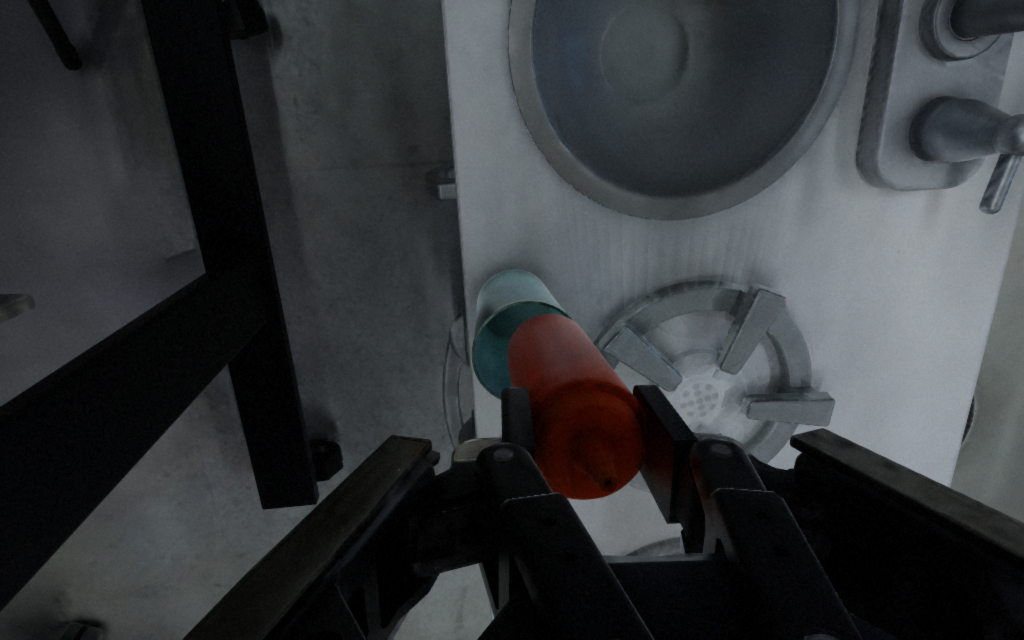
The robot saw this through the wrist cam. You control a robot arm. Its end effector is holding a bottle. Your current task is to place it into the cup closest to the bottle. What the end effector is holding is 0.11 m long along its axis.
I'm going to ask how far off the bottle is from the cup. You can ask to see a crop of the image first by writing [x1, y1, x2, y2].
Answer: [390, 260, 760, 630]
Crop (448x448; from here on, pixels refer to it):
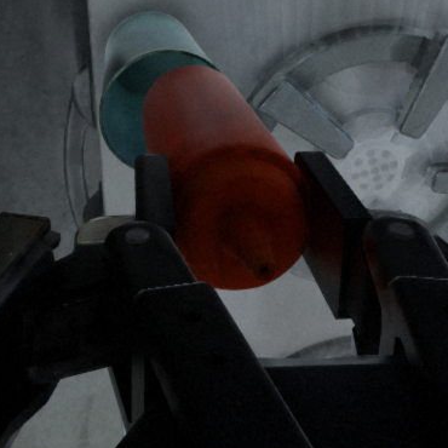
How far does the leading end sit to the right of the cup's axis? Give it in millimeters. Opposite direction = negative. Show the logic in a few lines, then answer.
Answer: Leading end at (191, 113), cup at (167, 114)
Gap along the axis ≈ 5.6 mm
Pushed straight in, it lands at (189, 106)
Its miss has a component of 23.6 px to the right
Scale that way ≈ 2.89 px/mm
Offset = 23.6 / 2.89 = 8.2 mm
Answer: +8.2
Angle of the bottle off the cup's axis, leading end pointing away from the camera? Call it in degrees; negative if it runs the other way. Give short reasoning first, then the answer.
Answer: If it were straight, the bottle would be seen about 25° from end-on
It's seen about 18° from end-on
Its back end leans 25 - 18 = 7° nearer to the camera, so its leading end points further from the camera
Answer: +7
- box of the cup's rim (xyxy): [102, 53, 231, 172]
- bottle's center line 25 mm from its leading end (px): (201, 136)
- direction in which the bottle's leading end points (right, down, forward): [-0.06, -0.23, 0.97]
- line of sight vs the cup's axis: 24 deg
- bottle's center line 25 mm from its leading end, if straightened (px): (203, 145)
